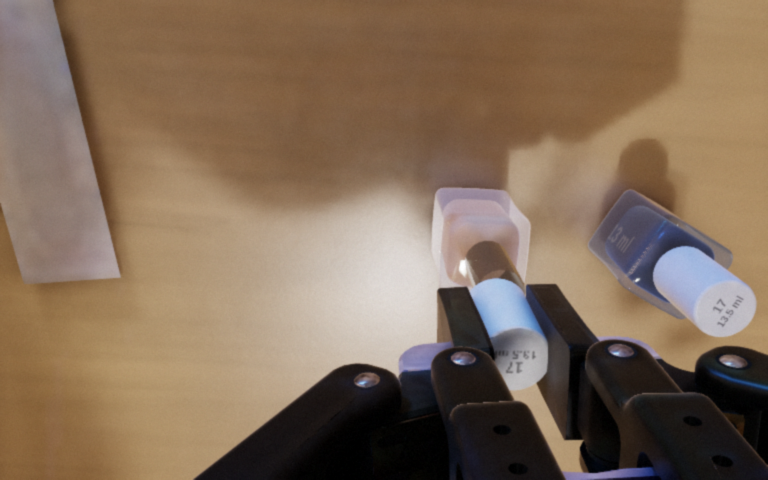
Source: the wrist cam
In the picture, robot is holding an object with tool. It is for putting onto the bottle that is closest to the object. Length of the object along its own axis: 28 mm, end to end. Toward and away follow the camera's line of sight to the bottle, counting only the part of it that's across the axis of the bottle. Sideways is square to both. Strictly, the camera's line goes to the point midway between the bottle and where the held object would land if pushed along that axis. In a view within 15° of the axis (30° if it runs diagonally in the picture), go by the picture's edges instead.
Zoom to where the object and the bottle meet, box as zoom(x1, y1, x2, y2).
zoom(430, 250, 590, 410)
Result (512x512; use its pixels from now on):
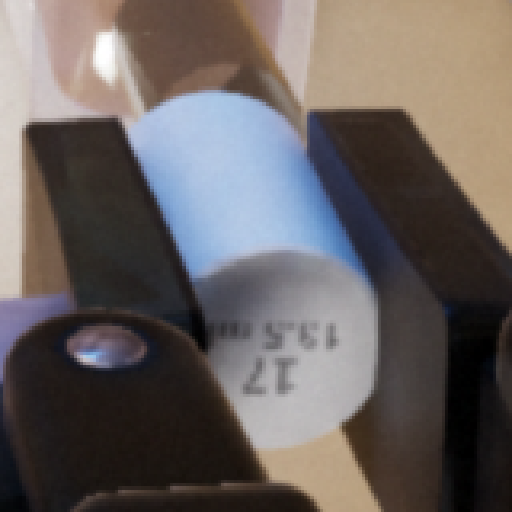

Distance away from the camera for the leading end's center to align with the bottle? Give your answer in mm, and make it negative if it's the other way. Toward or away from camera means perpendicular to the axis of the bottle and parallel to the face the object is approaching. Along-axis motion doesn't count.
-2.9

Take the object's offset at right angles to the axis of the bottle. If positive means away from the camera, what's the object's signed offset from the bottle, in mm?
+2.9 mm

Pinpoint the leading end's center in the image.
(207, 186)

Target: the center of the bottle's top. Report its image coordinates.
(226, 137)

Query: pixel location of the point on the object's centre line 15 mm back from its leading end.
(240, 269)

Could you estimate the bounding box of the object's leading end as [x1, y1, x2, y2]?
[104, 90, 311, 280]

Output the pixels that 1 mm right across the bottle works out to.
12.2

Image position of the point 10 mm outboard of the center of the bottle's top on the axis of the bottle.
(248, 185)

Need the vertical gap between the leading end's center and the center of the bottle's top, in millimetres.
1.3

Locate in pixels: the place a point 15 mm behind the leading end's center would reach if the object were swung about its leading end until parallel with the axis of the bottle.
(239, 265)

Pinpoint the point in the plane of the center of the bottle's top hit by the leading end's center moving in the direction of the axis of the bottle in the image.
(205, 180)
